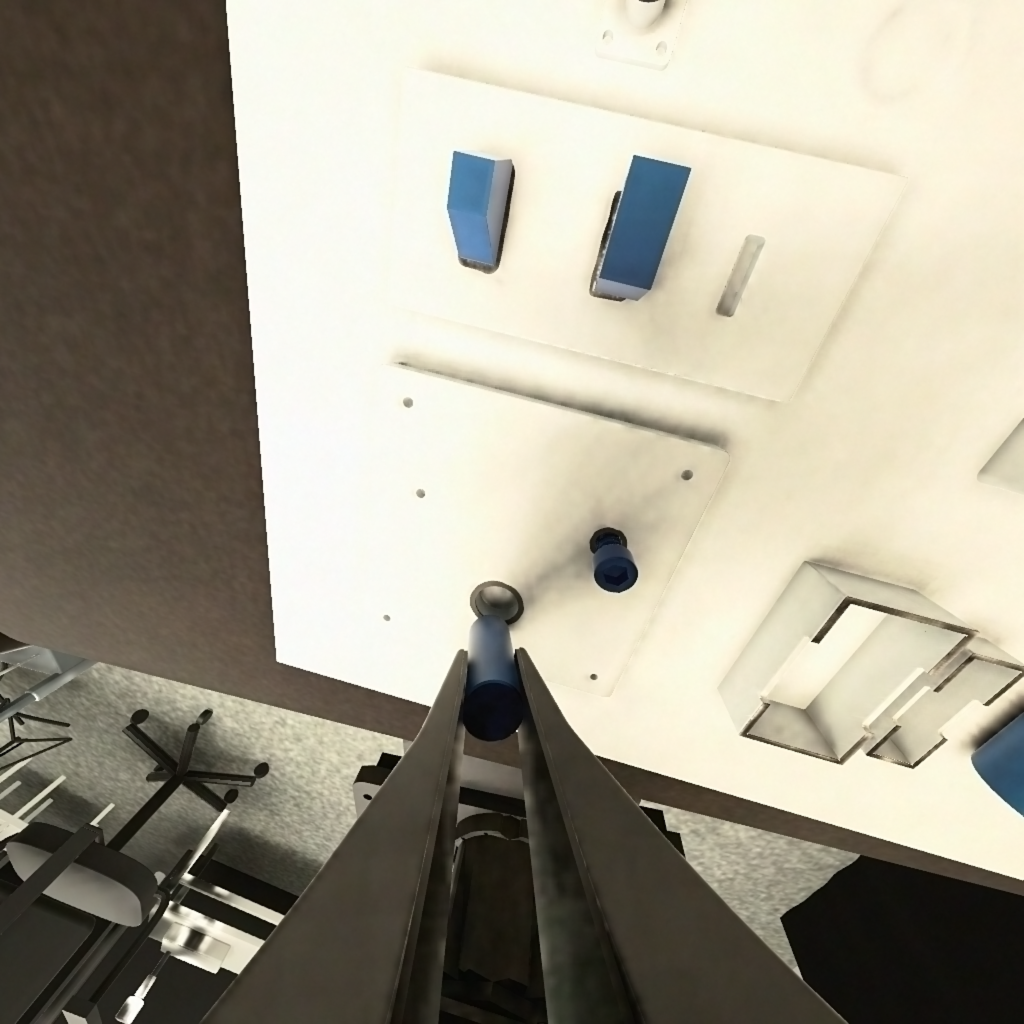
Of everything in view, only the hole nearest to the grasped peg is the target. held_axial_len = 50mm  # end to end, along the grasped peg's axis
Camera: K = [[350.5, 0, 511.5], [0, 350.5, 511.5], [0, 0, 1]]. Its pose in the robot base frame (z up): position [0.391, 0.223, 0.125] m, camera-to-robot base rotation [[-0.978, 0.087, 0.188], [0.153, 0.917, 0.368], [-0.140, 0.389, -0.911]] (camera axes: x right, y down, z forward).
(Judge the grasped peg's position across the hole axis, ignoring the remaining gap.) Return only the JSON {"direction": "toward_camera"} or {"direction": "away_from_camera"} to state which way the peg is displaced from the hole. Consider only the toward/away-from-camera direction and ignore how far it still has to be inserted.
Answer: {"direction": "away_from_camera"}
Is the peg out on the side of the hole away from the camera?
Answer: Yes
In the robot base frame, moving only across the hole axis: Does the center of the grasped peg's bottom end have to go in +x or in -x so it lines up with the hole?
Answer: -x
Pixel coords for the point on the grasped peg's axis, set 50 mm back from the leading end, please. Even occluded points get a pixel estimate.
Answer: (492, 711)
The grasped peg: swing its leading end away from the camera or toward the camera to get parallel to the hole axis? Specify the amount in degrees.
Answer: Toward, 24 degrees
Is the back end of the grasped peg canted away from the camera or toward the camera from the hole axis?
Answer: Toward
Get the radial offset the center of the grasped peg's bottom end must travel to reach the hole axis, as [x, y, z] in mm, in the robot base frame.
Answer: [-3.8, -10.1, 0.0]
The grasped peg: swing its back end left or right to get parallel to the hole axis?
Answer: Left
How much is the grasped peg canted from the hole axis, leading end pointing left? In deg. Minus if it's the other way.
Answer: 7
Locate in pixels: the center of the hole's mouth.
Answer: (496, 604)
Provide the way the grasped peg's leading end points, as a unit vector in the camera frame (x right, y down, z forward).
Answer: [-0.08, -0.04, 1.00]
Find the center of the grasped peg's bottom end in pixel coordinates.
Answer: (489, 634)
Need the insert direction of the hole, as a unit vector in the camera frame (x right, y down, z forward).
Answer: [0.14, -0.39, 0.91]
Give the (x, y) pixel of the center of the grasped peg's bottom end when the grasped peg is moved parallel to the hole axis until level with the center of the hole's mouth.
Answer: (491, 625)
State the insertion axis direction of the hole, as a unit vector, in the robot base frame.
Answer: [0.00, 0.00, -1.00]
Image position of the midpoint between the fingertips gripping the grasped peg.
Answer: (488, 654)
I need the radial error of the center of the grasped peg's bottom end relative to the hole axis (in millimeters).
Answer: 10.7 mm
